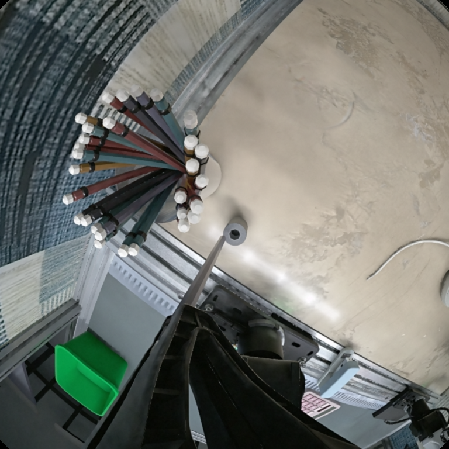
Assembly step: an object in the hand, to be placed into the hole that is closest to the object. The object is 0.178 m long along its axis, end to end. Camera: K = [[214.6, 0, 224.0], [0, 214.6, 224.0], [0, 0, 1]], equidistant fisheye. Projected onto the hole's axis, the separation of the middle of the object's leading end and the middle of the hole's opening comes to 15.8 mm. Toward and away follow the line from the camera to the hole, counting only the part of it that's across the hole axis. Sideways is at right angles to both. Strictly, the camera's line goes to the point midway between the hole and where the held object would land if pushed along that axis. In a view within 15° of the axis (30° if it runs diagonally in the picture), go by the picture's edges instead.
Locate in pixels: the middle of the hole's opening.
(234, 234)
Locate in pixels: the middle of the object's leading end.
(222, 238)
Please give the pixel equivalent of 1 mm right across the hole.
0.9
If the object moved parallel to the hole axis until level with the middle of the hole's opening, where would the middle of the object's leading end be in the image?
(224, 234)
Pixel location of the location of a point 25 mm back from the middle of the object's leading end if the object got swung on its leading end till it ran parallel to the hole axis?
(218, 245)
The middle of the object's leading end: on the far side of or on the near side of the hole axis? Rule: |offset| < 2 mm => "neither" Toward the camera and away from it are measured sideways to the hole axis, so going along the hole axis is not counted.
Far side
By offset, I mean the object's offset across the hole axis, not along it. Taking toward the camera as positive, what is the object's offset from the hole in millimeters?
-5 mm
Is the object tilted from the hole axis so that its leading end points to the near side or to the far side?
Far side
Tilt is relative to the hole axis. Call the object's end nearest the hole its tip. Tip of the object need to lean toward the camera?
Yes
